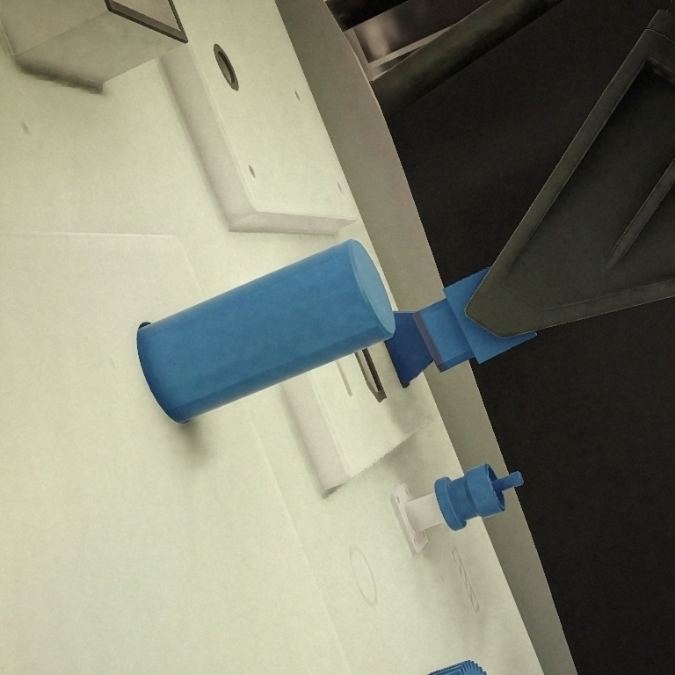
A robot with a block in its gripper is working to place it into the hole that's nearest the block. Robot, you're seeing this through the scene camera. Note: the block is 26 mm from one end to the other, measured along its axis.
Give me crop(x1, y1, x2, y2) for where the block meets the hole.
crop(290, 280, 500, 490)
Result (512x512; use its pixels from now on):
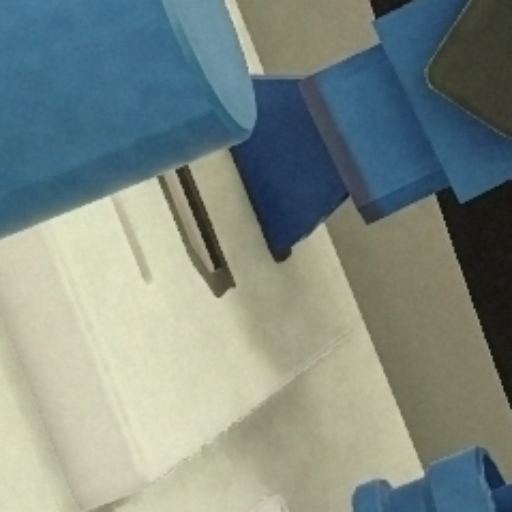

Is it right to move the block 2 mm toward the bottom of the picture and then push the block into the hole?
No. That move goes the wrong way. Tilt the block's back end 4° toward the bottom of the picture and 5° nearer to the camera, pivoting on its leading end. Move the block 2 mm toward the top of the picture. Then guide it straight in.
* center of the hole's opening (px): [181, 192]
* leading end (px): [333, 153]
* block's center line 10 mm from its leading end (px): [418, 112]
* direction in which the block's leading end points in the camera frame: [-0.88, 0.44, 0.16]

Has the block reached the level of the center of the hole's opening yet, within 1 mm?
no
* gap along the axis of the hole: 17 mm
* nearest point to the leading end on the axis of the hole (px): [326, 134]
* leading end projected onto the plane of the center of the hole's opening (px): [188, 211]
